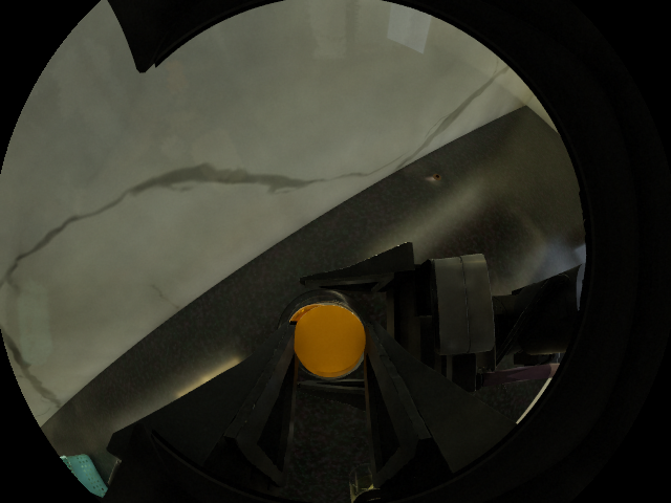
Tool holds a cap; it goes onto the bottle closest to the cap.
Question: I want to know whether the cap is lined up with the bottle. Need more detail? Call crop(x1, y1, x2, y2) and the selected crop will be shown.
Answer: crop(250, 260, 410, 420)
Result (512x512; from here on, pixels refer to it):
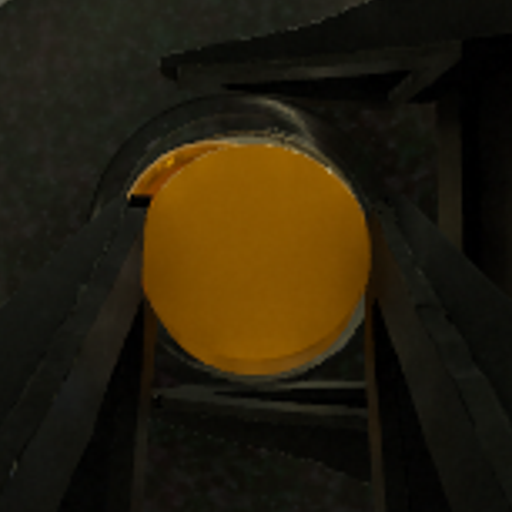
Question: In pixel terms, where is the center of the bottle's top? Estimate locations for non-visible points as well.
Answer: [207, 234]
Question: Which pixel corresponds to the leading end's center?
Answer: [255, 271]
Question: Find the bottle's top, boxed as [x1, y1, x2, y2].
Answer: [123, 151, 293, 319]
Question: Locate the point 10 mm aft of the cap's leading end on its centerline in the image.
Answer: [254, 253]
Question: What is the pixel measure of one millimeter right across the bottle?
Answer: 6.9
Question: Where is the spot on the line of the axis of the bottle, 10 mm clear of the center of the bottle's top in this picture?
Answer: [200, 232]
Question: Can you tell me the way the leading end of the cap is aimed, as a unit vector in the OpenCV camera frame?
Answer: [-0.01, 0.58, 0.81]
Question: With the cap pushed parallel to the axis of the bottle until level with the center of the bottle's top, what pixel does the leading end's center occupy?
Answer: [256, 270]
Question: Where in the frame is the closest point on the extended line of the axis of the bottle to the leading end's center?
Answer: [203, 233]
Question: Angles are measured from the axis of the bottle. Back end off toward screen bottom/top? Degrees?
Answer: Toward screen top, 14°
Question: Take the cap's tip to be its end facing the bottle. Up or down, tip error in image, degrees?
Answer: Down 14°
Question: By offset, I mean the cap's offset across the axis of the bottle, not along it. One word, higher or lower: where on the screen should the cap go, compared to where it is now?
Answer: higher
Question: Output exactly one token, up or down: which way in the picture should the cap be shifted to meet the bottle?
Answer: up
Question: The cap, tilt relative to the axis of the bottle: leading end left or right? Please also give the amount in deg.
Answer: 1° left
